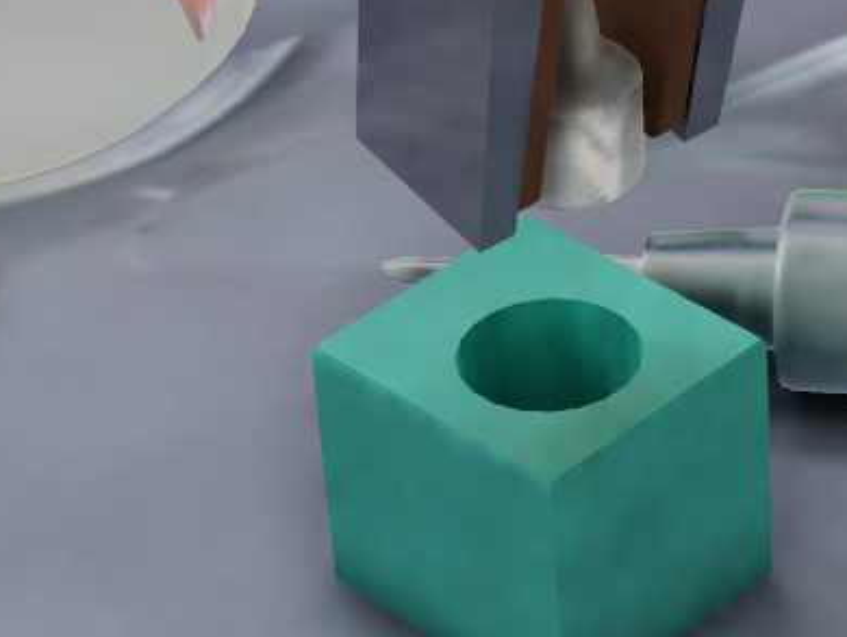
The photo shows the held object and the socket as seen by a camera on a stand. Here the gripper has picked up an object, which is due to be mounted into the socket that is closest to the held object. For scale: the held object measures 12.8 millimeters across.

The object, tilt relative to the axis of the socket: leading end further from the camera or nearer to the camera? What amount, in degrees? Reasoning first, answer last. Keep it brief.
If it were straight, the object would be seen about 56° from end-on
It's seen about 56° from end-on
Its tail end leans 56 - 56 = 0°
Answer: 0°

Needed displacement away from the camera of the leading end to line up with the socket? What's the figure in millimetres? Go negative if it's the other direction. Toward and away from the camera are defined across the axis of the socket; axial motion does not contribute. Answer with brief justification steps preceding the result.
Leading end at (565, 165), socket at (549, 354)
Gap along the axis ≈ 22.2 mm
Pushed straight in, it lands at (578, 379)
Its miss has a component of 26.6 px nearer to the camera
Scale that way ≈ 7.02 px/mm
Offset = 26.6 / 7.02 = 3.8 mm
Answer: 3.8

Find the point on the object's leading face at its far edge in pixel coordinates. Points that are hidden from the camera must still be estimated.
(562, 122)

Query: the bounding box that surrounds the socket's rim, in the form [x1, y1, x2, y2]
[456, 298, 642, 411]

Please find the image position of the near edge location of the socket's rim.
(552, 412)

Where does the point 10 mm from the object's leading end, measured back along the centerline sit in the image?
(561, 63)

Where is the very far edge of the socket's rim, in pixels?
(546, 298)

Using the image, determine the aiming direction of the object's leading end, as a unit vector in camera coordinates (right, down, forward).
[0.01, 0.80, 0.61]

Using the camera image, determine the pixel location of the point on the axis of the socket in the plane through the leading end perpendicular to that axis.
(535, 141)

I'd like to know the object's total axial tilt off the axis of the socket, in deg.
1°

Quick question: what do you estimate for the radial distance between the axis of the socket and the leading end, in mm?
4.5 mm
